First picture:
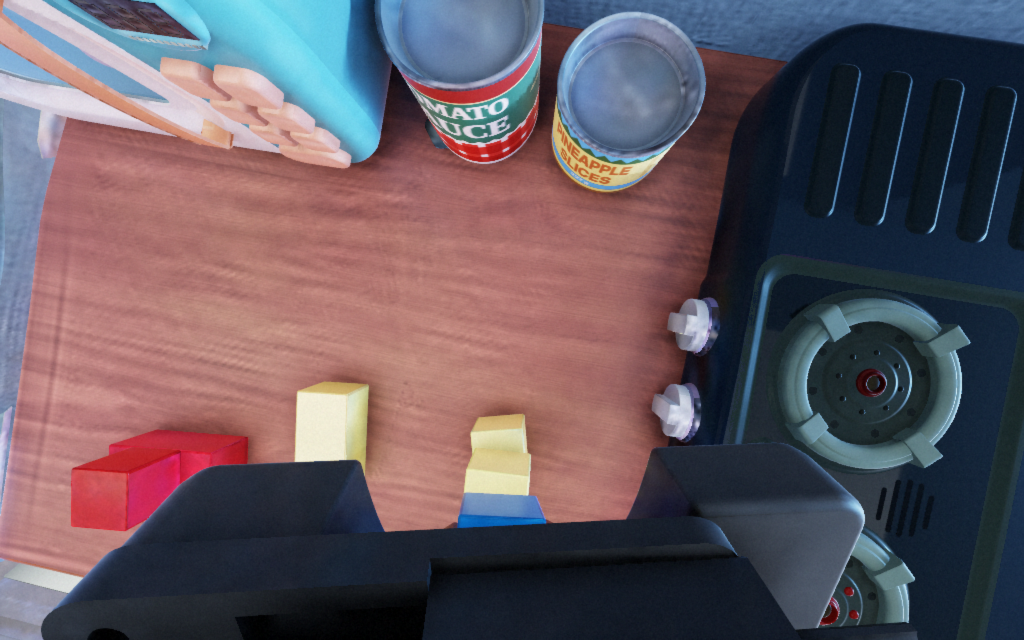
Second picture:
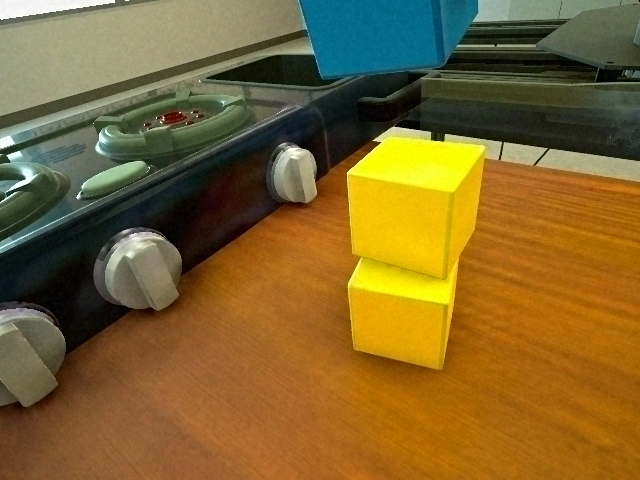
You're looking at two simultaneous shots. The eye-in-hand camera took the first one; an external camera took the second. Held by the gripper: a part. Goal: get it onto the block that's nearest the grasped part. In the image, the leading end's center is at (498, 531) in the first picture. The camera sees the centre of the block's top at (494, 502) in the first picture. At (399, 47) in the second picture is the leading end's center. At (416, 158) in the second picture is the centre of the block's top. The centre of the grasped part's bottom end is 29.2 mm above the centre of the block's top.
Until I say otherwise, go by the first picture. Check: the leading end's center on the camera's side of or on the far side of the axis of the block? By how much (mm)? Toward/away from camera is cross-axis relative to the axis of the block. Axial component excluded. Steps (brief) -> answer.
The first picture: leading end at (498, 531), block at (494, 502)
The second picture: leading end at (399, 47), block at (416, 158)
Let g be the gap along the axis, d the offset away from the first picture's camera, and s the offset to the right in the first picture
s ≈ 3.3 mm
In the first picture it looks 9.9 mm out along the axis: 0.45 g + 0.89 d - 0.02 s = 9.9
In the second picture it looks 25.9 mm out along the axis: 0.91 g + 0.37 d + 0.17 s = 25.9
Solving: g = 29.3 mm, d = -3.6 mm
Final answer: 3.6 mm to the camera's side
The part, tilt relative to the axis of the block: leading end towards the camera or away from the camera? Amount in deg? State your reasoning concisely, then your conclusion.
Leading end at (498, 531)
10 mm back along its center line: (498, 541)
If it were straight, that would be at (495, 547)
The difference has a component of 5.6 px towards the camera
At about 2.66 px/mm, that's 5.6 / 2.66 = 2.1 mm
Its rear end leans asin(2.1 / 10) = 12° that way, so its leading end points away from the camera
Final answer: 12° away
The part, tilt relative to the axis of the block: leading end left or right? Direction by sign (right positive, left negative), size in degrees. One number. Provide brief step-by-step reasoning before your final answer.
Leading end at (498, 531)
10 mm back along its center line: (498, 541)
If it were straight, that would be at (495, 547)
The difference has a component of 2.0 px right
At about 2.72 px/mm, that's 2.0 / 2.72 = 0.7 mm
Its rear end leans asin(0.7 / 10) = 4° that way, so its leading end points left
Final answer: -4
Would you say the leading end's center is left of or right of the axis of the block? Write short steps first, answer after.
Leading end at (498, 531), block at (494, 502)
Gap along the axis ≈ 29.2 mm
Pushed straight on, it lands at (503, 496)
Its miss has a component of 7.1 px right
Scale that way ≈ 2.14 px/mm
Offset = 7.1 / 2.14 = 3.3 mm
Final answer: Right
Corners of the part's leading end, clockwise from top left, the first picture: (463, 491), (537, 495), (533, 572), (457, 569)
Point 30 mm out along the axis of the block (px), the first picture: (488, 540)
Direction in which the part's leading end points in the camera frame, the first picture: [-0.06, 0.17, 0.98]
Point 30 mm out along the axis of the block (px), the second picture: (419, 40)
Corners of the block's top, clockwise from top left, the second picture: (343, 173), (387, 135), (487, 144), (456, 190)
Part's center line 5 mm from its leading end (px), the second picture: (395, 25)
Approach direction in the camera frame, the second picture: [0.12, 0.81, 0.57]
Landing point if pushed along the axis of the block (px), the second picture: (399, 161)
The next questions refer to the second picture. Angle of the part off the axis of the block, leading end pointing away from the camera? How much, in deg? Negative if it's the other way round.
9
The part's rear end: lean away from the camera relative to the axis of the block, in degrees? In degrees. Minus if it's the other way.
-9
